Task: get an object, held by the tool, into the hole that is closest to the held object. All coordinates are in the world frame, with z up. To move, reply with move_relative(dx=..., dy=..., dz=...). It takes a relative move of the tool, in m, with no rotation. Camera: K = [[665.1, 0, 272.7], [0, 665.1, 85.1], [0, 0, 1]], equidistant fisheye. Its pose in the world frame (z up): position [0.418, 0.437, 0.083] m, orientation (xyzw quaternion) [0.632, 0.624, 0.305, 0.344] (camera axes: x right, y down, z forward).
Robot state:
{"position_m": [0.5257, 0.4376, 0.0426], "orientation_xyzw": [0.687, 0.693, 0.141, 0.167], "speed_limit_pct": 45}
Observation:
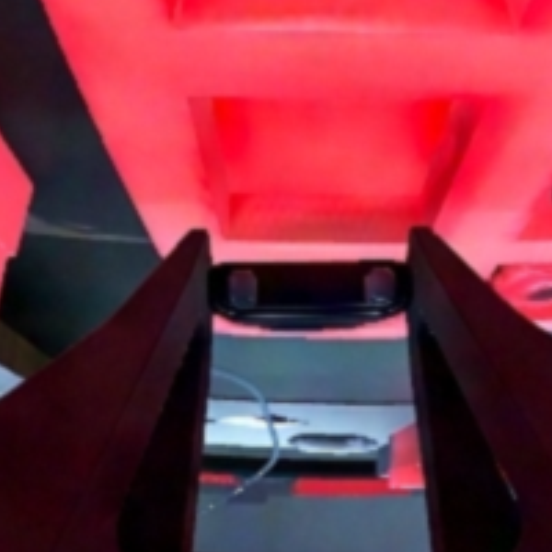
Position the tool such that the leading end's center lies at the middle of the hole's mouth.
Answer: move_relative(dx=-0.0023, dy=0.0039, dz=-0.0177)
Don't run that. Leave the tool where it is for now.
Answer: move_relative(dx=0.0000, dy=0.0000, dz=0.0000)
